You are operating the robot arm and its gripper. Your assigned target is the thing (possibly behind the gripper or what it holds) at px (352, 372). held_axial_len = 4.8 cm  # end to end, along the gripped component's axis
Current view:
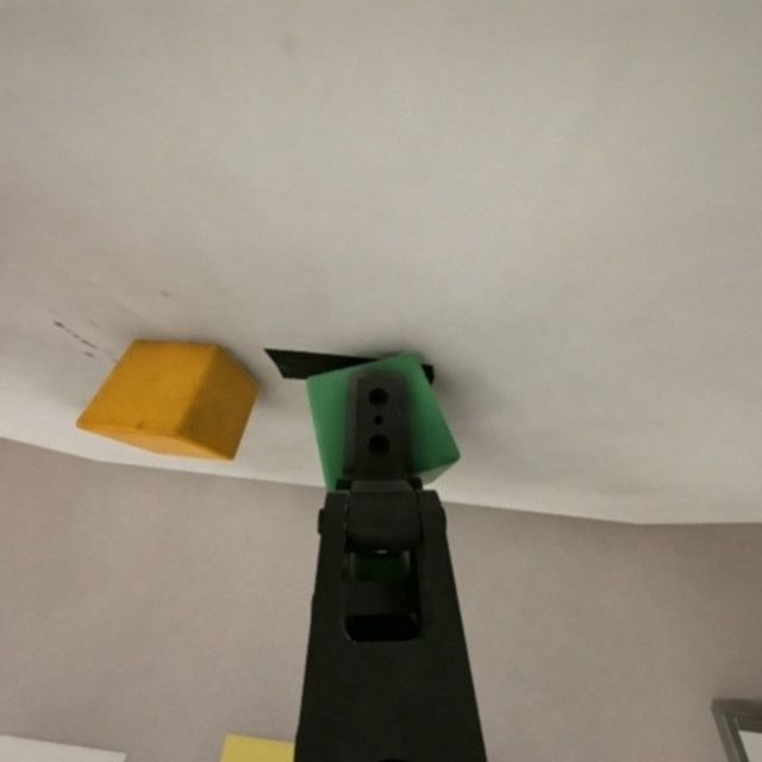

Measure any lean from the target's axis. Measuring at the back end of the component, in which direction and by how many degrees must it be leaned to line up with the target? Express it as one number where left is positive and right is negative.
+22.7°

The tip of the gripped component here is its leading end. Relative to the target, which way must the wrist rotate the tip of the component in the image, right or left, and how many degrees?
Right, 22.7 degrees

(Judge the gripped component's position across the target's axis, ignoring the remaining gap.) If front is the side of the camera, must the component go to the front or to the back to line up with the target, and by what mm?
To the back, 6.8 mm.

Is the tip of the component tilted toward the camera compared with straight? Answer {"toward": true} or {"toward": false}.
{"toward": false}

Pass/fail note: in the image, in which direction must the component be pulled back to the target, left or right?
Left

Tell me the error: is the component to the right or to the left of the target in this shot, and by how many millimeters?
To the right, 6.8 millimeters

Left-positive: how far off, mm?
-6.8 mm
